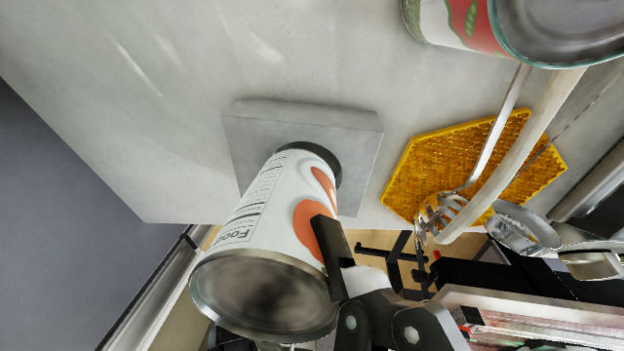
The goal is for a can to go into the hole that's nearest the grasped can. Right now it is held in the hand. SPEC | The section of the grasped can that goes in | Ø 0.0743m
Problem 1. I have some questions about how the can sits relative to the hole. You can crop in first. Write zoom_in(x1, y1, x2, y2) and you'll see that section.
zoom_in(130, 11, 470, 351)
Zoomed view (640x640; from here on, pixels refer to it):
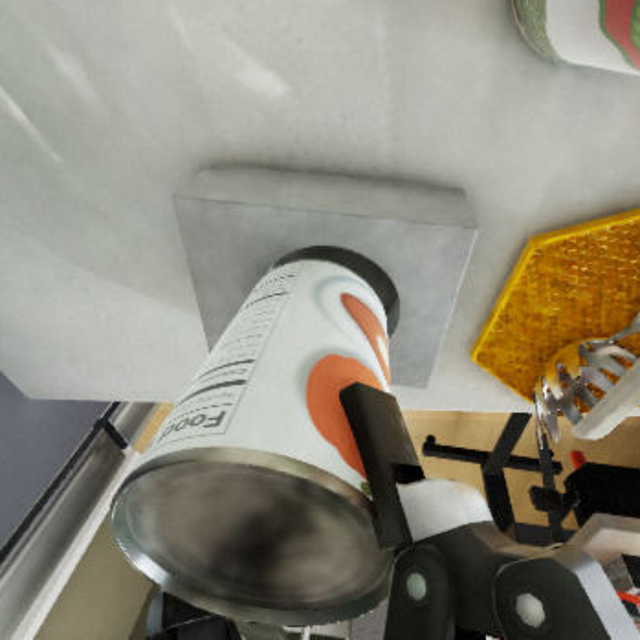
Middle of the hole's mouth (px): [329, 309]
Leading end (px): [316, 325]
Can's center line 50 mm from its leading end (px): [298, 389]
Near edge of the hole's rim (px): [345, 248]
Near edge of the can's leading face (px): [331, 260]
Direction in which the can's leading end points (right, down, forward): [0.08, -0.48, 0.87]
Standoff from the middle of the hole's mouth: 15.0 mm
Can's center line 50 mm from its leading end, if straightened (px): [295, 403]
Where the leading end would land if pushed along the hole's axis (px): [320, 307]
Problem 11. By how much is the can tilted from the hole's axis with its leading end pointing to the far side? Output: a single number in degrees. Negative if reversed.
10
